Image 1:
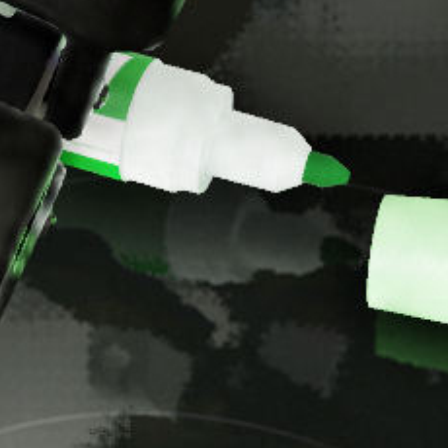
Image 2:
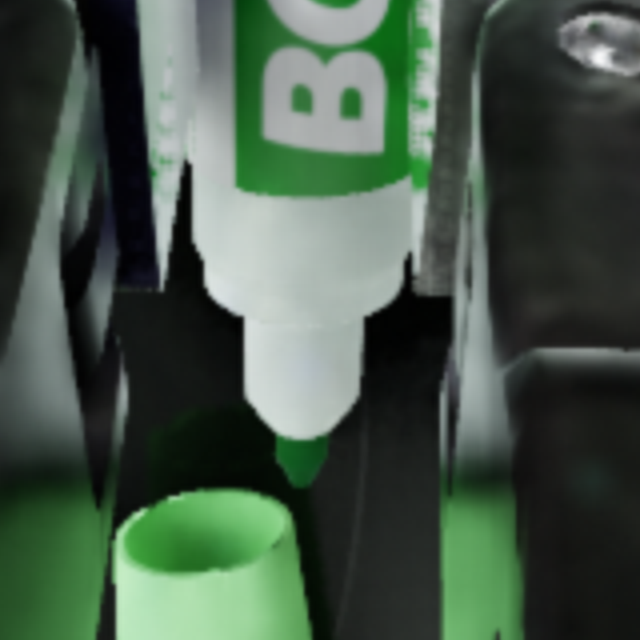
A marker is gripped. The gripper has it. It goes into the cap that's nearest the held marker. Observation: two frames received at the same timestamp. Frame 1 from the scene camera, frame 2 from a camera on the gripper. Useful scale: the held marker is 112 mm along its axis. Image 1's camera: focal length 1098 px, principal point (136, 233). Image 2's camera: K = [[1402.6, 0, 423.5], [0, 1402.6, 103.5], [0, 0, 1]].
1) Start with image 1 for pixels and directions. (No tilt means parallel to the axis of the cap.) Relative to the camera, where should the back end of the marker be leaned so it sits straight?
Away from the camera
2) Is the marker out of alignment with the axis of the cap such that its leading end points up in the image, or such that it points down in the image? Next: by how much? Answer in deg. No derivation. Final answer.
Down, 8°
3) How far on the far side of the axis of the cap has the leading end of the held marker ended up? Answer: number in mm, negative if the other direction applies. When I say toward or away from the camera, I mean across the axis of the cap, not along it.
1.1
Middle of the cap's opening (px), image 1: (378, 251)
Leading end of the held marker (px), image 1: (348, 177)
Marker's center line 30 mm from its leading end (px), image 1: (142, 121)
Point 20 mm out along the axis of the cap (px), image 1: (234, 230)
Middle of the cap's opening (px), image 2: (204, 530)
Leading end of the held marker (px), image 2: (301, 482)
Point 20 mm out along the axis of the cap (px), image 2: (184, 310)
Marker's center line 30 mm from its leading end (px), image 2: (305, 149)
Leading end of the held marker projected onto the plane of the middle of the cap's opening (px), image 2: (305, 542)
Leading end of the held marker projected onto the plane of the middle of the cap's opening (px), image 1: (388, 182)
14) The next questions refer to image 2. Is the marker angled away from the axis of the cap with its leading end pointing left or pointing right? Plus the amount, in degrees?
Left, 4°
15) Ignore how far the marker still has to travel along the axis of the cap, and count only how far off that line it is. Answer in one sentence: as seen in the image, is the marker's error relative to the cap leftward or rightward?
Its error is rightward.
